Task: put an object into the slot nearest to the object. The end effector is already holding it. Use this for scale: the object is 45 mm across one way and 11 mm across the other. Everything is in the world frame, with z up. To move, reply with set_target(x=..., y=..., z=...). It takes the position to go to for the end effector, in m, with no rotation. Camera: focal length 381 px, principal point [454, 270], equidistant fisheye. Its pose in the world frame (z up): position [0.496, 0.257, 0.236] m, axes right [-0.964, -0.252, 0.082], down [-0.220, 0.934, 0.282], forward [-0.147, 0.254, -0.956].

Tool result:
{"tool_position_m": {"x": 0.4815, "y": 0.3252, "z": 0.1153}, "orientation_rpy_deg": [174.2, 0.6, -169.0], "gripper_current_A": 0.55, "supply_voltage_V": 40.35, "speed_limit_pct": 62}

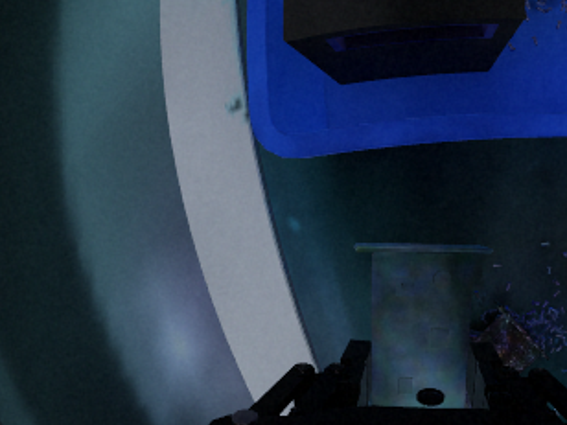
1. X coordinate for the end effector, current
0.4815
